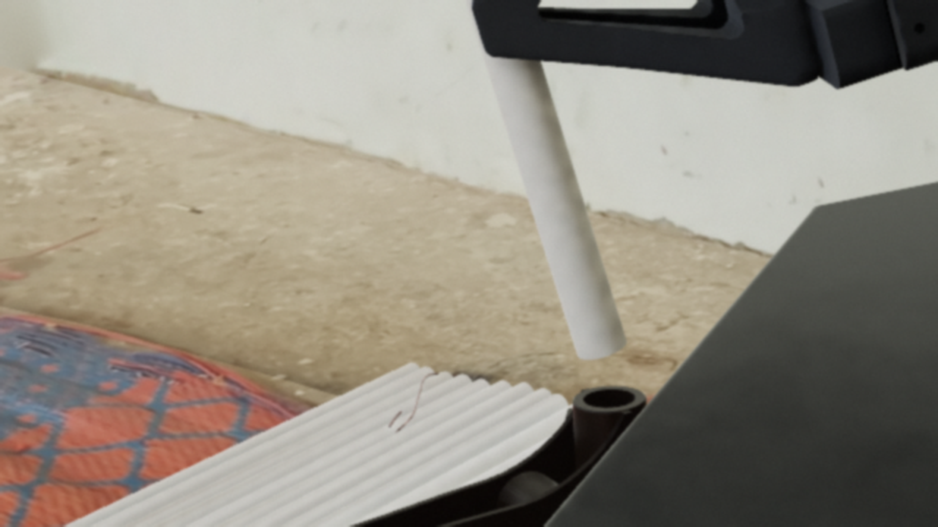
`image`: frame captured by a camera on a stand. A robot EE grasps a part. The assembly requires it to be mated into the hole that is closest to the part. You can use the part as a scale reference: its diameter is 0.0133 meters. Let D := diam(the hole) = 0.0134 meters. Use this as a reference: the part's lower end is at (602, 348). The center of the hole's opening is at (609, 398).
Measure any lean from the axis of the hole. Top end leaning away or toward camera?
toward

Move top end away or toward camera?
away

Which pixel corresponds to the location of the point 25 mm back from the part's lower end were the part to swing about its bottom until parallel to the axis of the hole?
(596, 256)

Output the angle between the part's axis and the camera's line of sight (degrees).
69

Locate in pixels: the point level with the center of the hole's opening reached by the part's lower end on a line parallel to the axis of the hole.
(605, 394)

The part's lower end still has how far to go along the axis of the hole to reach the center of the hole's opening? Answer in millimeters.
13.0 mm

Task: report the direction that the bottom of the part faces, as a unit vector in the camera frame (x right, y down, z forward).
[0.30, 0.91, 0.30]

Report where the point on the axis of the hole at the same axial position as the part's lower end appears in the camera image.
(606, 351)

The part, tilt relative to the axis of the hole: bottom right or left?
Right

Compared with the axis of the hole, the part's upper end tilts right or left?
Left

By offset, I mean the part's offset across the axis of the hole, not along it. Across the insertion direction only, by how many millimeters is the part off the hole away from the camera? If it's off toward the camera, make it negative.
+3.0 mm

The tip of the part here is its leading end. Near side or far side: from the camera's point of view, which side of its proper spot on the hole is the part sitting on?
Far side

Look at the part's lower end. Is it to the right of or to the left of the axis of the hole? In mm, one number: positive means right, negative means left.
-1.0

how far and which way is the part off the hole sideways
1.0 mm left
